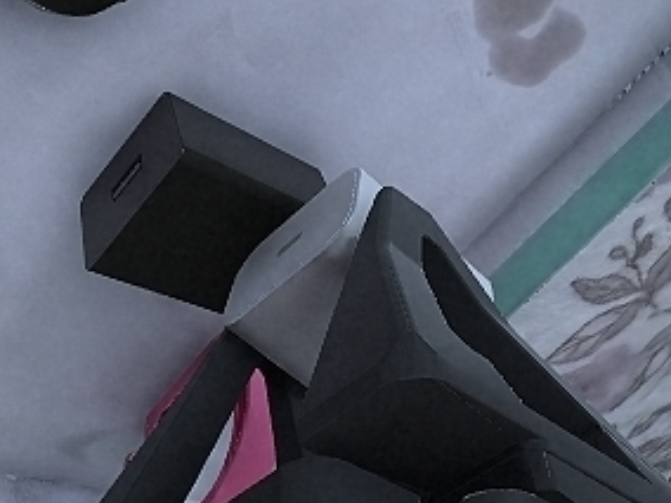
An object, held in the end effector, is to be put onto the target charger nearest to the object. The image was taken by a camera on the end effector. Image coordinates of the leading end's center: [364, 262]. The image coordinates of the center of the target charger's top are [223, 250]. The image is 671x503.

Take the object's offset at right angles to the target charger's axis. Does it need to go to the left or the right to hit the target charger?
left

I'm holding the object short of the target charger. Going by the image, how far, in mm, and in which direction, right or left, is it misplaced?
31 mm, right

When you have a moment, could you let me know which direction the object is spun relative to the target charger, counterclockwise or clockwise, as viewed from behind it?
Clockwise

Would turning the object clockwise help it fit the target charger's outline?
No.

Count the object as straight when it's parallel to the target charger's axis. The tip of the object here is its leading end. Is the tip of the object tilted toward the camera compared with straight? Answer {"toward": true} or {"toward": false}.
{"toward": false}

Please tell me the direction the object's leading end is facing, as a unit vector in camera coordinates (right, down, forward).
[0.07, -0.48, 0.87]

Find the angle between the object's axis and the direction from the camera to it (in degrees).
37°

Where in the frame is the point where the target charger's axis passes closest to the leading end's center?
[237, 299]

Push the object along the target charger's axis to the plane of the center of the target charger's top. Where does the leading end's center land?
[342, 217]

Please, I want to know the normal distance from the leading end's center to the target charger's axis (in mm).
31 mm
